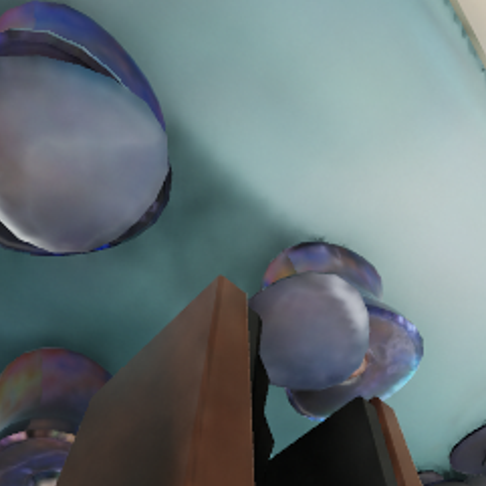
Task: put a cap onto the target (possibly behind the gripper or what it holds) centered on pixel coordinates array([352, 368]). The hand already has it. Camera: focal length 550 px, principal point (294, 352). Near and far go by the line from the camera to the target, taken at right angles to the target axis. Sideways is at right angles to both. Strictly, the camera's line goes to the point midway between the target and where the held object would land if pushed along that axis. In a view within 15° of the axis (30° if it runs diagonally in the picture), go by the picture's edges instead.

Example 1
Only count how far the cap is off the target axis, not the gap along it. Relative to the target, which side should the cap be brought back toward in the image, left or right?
Right
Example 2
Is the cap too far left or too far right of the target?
left
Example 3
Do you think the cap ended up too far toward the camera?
Yes
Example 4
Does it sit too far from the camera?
No.
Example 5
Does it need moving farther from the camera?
Yes.
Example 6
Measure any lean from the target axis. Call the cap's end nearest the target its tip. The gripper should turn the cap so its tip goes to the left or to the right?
So the tip goes to the left.
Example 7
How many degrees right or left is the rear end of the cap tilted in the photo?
9° left.
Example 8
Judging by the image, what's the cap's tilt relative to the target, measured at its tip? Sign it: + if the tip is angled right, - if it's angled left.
9°
